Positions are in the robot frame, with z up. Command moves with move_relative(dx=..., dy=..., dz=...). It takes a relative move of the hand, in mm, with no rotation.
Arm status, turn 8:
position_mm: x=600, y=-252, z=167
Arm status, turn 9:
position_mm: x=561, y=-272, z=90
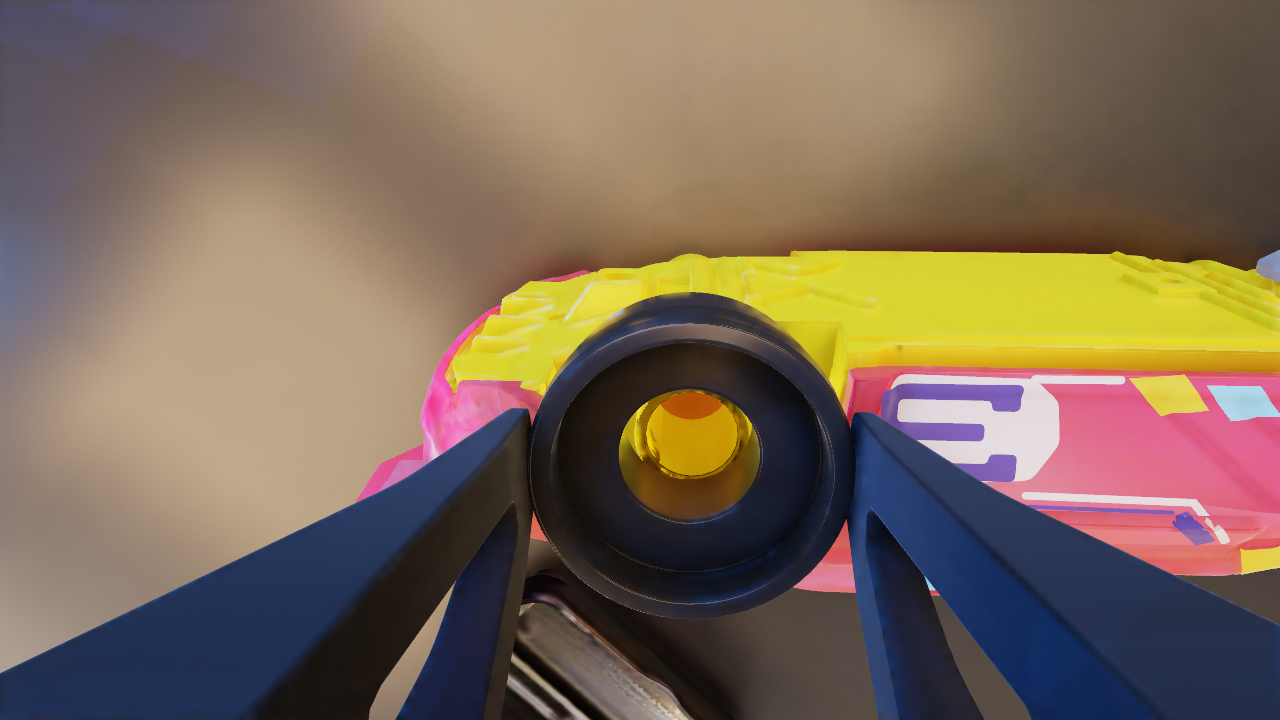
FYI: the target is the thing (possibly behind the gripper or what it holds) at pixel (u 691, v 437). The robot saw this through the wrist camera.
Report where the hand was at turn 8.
x=600, y=-252, z=167

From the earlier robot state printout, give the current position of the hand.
x=561, y=-272, z=90
